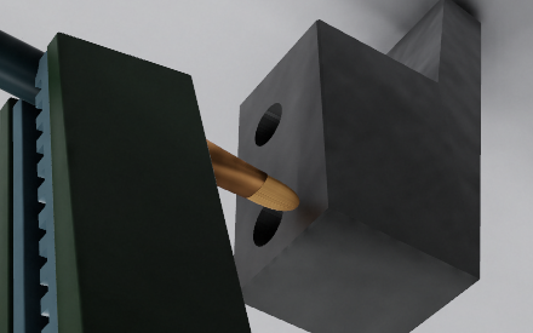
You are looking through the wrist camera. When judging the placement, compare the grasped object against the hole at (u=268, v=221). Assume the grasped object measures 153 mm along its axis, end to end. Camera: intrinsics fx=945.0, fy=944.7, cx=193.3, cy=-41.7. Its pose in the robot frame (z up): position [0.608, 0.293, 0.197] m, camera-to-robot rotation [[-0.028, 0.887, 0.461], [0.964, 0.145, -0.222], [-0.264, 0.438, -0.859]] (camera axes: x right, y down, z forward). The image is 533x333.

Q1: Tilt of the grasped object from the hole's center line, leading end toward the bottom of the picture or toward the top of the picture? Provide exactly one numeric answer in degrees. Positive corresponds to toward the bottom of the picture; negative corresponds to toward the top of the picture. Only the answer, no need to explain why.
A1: 1
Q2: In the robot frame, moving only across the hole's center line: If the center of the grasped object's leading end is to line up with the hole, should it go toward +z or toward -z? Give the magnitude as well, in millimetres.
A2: -z, 3.4 mm
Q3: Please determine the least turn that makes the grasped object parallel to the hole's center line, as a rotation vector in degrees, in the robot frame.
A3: [1, 0, 2]
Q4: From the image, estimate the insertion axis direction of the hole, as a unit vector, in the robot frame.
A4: [0.50, 0.83, -0.24]
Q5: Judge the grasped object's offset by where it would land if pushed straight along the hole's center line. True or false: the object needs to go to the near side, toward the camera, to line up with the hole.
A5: False
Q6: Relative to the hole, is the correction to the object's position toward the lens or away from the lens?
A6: Away from the lens
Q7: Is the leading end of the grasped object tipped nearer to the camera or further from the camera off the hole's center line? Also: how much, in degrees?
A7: Further, 2°
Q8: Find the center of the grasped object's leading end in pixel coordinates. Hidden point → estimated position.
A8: (297, 206)
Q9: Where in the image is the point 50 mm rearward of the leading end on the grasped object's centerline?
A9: (34, 76)
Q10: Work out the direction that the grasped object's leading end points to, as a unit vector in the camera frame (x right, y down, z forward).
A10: [0.84, 0.47, 0.28]
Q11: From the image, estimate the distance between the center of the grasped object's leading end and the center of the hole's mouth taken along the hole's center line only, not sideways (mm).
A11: 0.3 mm
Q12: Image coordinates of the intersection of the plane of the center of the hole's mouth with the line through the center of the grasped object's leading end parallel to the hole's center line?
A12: (299, 207)
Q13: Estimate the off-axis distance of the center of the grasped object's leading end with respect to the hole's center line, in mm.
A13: 9.9 mm
